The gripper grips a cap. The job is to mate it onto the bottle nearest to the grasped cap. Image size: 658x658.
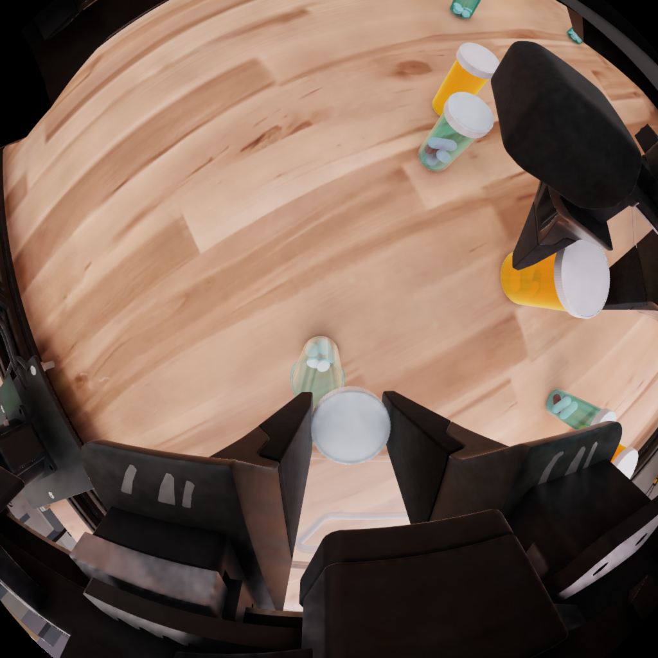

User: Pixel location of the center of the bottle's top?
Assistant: (317, 383)

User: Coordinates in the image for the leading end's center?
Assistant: (349, 422)

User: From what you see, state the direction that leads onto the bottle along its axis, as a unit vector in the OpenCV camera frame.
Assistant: [0.00, -0.13, 0.99]

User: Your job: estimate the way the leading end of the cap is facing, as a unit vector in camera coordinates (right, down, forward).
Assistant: [0.01, -0.02, 1.00]

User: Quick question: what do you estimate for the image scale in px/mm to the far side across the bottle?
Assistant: 2.2

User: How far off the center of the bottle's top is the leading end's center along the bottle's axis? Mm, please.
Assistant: 28 mm

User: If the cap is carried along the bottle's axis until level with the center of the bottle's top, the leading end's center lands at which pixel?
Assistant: (345, 394)

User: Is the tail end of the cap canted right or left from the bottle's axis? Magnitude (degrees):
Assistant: 1° left

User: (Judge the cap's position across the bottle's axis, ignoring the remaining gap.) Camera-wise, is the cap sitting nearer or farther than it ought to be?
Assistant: farther
